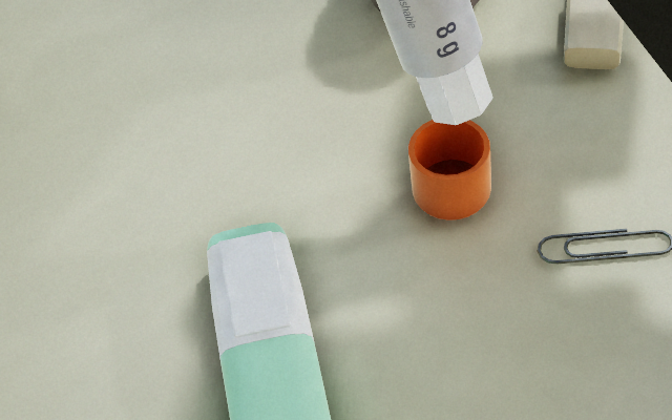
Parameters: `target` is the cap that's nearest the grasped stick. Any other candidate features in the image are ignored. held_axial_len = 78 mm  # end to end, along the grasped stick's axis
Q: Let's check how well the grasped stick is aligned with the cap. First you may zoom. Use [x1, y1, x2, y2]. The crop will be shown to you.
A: [290, 0, 600, 310]
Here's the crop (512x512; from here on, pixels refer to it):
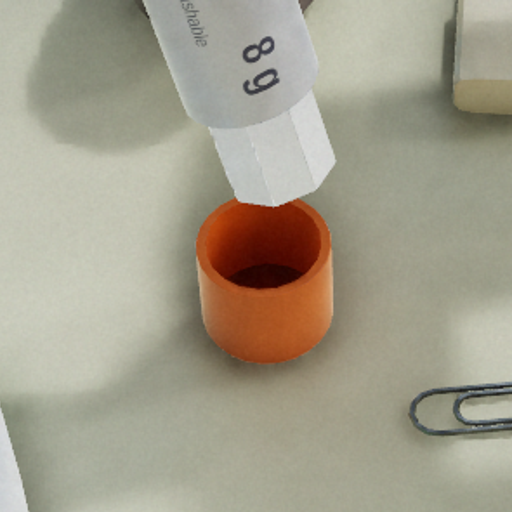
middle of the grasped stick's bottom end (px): (281, 169)

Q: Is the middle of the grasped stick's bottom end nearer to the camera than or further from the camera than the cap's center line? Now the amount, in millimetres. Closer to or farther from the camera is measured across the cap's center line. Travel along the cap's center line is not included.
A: nearer, 1.7 mm

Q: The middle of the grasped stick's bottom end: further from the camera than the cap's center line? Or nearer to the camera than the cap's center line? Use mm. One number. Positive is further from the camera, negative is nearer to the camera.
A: -1.7

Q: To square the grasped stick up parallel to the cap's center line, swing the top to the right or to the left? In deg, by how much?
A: right, 13 degrees

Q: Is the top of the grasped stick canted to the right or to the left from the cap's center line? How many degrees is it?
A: left, 13 degrees

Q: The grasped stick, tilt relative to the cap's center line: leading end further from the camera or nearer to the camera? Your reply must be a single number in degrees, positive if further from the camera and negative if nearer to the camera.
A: -11

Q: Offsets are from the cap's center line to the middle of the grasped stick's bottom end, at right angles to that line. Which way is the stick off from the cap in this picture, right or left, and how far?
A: Right, 3.4 mm
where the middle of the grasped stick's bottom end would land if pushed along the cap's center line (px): (285, 250)
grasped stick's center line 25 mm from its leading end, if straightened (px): (275, 54)
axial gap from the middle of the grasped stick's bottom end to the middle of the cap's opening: 19.4 mm
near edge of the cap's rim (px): (265, 289)
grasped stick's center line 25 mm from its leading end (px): (234, 38)
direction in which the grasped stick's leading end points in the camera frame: [0.33, 0.70, 0.63]
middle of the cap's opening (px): (263, 243)
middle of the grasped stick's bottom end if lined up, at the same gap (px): (258, 163)
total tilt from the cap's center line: 17 degrees
